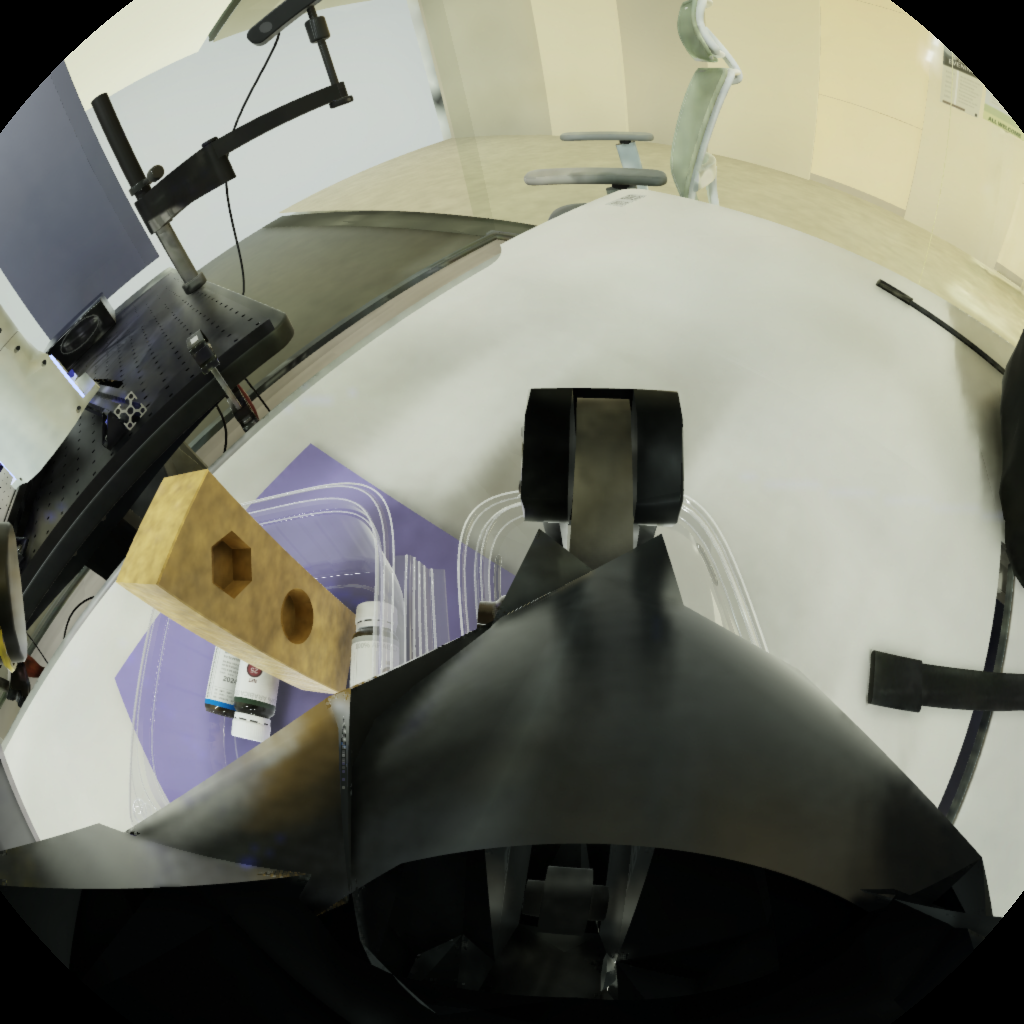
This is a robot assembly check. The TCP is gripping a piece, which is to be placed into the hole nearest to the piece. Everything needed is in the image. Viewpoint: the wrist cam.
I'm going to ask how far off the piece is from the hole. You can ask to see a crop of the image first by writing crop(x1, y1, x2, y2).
crop(200, 450, 530, 780)
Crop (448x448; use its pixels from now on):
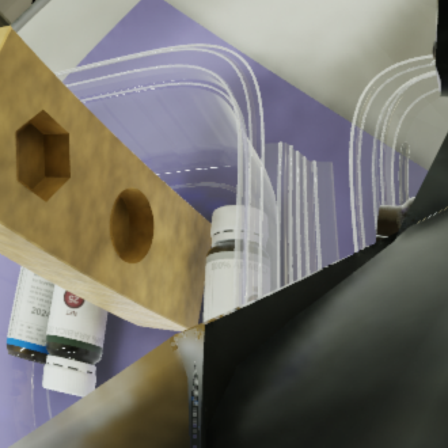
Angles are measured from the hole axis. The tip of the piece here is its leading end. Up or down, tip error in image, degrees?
Up 4°
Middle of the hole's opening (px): (132, 225)
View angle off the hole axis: 53 degrees
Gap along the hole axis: 82.3 mm
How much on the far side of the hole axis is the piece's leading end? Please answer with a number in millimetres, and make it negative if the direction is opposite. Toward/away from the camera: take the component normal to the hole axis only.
4.5
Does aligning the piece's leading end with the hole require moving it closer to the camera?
Yes
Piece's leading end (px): (379, 236)
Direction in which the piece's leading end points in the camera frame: [-1.00, -0.04, 0.03]
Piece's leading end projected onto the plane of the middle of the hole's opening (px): (140, 232)
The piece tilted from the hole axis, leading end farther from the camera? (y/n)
No
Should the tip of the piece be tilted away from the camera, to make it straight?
Yes
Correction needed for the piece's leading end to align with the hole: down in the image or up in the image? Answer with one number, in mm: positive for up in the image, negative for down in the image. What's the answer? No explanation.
2.1
